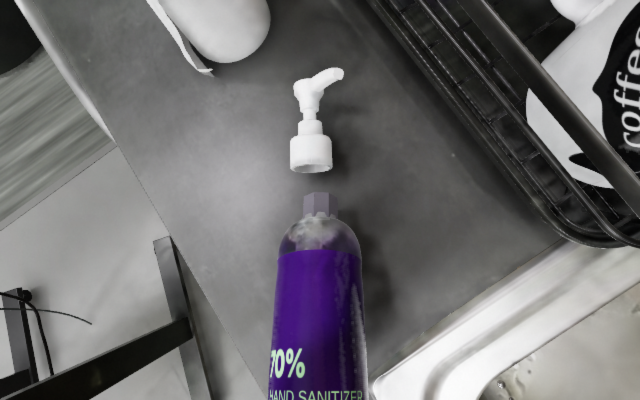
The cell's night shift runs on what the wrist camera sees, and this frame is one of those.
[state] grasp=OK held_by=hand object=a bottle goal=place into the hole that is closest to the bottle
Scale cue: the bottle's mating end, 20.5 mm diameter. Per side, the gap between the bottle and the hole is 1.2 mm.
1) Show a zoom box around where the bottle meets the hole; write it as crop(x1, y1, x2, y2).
crop(210, 110, 420, 320)
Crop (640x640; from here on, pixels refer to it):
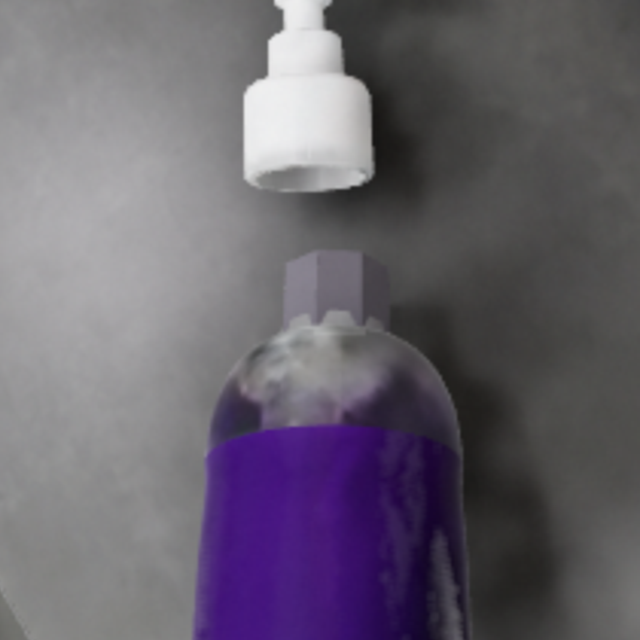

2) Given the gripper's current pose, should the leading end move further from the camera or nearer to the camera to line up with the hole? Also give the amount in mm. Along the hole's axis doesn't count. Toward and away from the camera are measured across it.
Can't tell exactly from this view: probably between 3 mm nearer and 11 mm further. I'd look again from closer, or from another side.

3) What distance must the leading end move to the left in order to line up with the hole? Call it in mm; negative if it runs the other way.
5

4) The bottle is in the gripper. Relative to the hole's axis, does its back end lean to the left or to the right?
Left

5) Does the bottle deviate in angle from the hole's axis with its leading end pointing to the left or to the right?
Right

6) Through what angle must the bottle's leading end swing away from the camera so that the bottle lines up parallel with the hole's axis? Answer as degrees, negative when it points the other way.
-21.0

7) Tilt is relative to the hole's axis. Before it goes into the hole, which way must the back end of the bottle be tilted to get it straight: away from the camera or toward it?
The back end must be tilted 21.0° away from the camera.

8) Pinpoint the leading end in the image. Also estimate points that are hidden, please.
[335, 275]

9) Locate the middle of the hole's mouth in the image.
[309, 178]

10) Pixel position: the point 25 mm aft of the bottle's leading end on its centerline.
[335, 390]

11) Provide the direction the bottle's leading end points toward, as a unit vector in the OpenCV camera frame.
[0.01, -0.89, 0.46]

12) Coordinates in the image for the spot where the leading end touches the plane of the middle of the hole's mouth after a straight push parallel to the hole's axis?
[331, 171]
